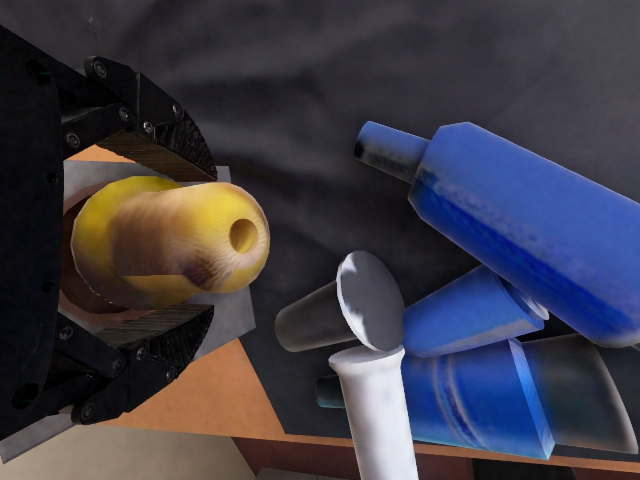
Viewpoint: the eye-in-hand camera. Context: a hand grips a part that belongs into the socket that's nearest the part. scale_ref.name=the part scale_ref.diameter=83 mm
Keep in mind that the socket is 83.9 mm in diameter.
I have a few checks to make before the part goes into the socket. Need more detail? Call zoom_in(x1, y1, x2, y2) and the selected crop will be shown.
zoom_in(0, 20, 360, 380)
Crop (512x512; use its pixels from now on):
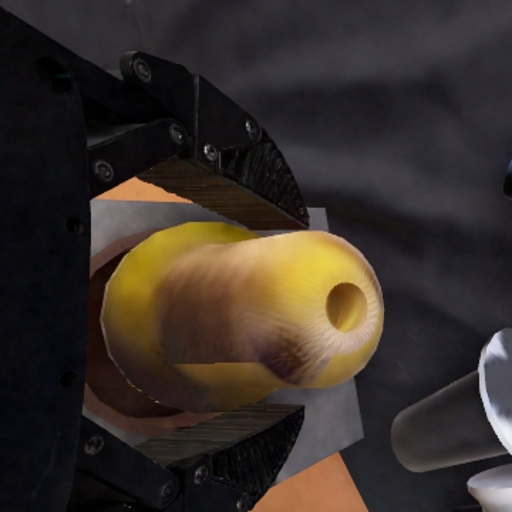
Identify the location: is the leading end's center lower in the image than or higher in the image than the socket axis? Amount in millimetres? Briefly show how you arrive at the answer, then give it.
Leading end at [221, 317], socket at [196, 331]
Gap along the axis ≈ 11.3 mm
Pushed straight in, it lands at [210, 318]
Its miss has a component of 12.1 px up in the image
Scale that way ≈ 2.18 px/mm
Offset = 12.1 / 2.18 = 5.6 mm
Final answer: 5.6 mm higher
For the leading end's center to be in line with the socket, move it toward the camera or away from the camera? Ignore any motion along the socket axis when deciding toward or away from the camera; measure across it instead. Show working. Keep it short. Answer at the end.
Leading end at [221, 317], socket at [196, 331]
Gap along the axis ≈ 11.3 mm
Pushed straight in, it lands at [210, 318]
Its miss has a component of 15.4 px away from the camera
Scale that way ≈ 2.39 px/mm
Offset = 15.4 / 2.39 = 6.4 mm
Final answer: toward
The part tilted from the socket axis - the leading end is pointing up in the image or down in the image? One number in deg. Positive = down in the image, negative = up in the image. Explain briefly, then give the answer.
Leading end at [221, 317]
50 mm back along its center line: [280, 312]
If it were straight, that would be at [282, 312]
The difference has a component of 0.0 px down in the image
At about 2.68 px/mm, that's 0.0 / 2.68 = 0.0 mm
Its rear end leans asin(0.0 / 50) = 0° that way
Final answer: 0
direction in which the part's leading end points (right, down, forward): [-0.79, 0.04, 0.61]
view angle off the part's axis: 22°
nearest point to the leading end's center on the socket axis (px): [207, 330]
